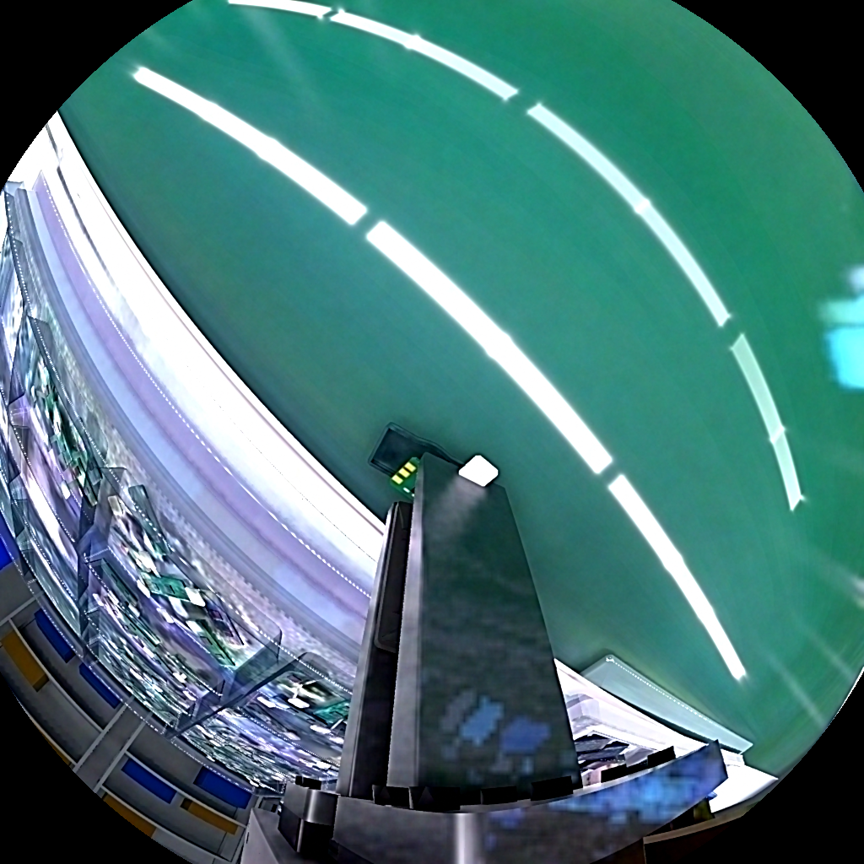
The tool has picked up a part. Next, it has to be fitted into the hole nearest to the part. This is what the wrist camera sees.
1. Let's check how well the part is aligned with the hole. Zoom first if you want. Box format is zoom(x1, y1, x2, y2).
zoom(290, 400, 510, 620)
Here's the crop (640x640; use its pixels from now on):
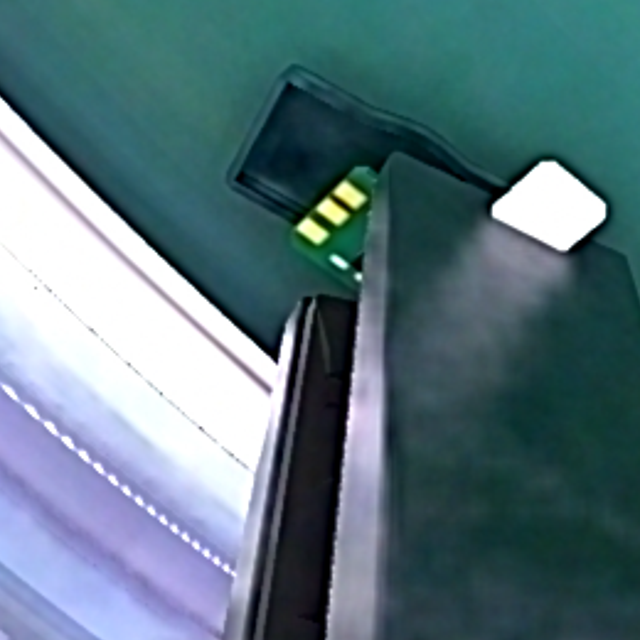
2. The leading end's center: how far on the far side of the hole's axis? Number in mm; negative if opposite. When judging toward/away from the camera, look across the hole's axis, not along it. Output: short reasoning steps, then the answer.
Leading end at (440, 285), hole at (385, 201)
Gap along the axis ≈ 13.8 mm
Pushed straight in, it lands at (446, 234)
Its miss has a component of 20.8 px away from the camera
Scale that way ≈ 8.66 px/mm
Offset = 20.8 / 8.66 = 2.4 mm
=> 2.4
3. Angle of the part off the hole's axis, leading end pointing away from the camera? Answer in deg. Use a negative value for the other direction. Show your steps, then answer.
If it were straight, the part would be seen about 24° from end-on
It's seen about 38° from end-on
Its back end leans 38 - 24 = 14° away from the camera, so its leading end points toward the camera
=> -14
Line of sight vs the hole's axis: 20 degrees
